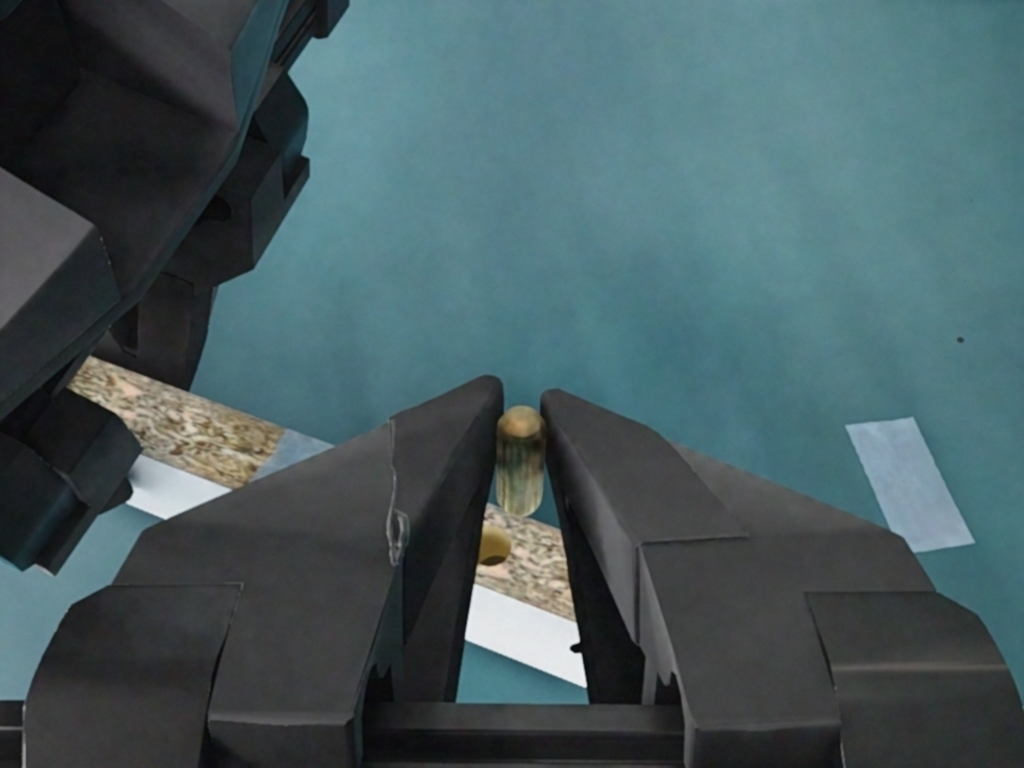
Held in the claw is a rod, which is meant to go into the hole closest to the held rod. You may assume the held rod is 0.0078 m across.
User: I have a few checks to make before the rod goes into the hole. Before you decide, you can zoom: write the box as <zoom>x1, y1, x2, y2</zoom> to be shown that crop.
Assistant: <zoom>370, 370, 610, 610</zoom>
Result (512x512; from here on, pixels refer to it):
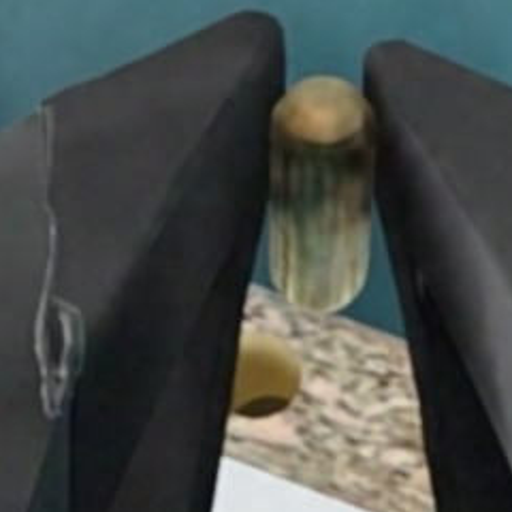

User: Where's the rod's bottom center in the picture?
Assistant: (318, 281)

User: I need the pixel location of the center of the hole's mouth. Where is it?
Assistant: (256, 375)

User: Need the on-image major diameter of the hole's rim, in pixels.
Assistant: 93

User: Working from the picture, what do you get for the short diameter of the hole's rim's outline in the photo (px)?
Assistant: 87

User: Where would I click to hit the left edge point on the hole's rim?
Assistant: (210, 384)

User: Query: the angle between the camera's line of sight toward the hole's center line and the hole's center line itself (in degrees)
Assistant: 20

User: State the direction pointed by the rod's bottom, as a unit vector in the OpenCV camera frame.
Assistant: [-0.01, 0.60, 0.80]

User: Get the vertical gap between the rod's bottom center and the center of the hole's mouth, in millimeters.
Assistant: 16.2

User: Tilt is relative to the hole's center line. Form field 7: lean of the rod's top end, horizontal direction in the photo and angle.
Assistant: Right, 6°

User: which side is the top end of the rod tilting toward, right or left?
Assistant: right

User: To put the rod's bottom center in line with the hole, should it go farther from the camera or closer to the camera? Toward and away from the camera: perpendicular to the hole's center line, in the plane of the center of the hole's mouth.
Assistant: Closer

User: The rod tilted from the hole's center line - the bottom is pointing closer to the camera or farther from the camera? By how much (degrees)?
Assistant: 8° closer

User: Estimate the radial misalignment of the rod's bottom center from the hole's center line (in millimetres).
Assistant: 6.7
